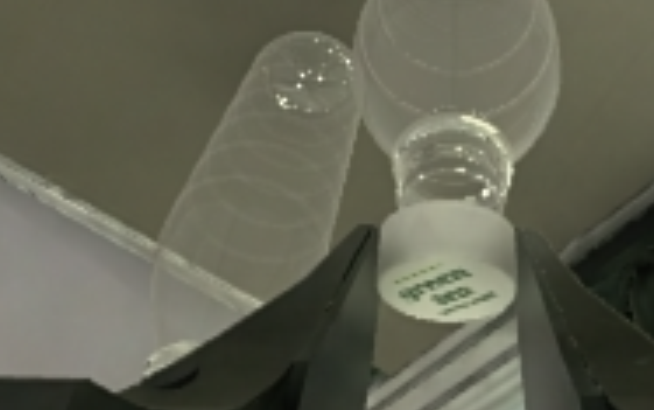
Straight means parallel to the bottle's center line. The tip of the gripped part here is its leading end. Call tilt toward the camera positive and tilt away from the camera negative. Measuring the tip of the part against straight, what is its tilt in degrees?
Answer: +15°

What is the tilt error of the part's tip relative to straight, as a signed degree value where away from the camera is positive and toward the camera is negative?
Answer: -15°

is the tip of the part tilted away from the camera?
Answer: no

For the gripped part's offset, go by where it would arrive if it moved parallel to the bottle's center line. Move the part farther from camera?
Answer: Yes

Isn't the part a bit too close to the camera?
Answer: Yes
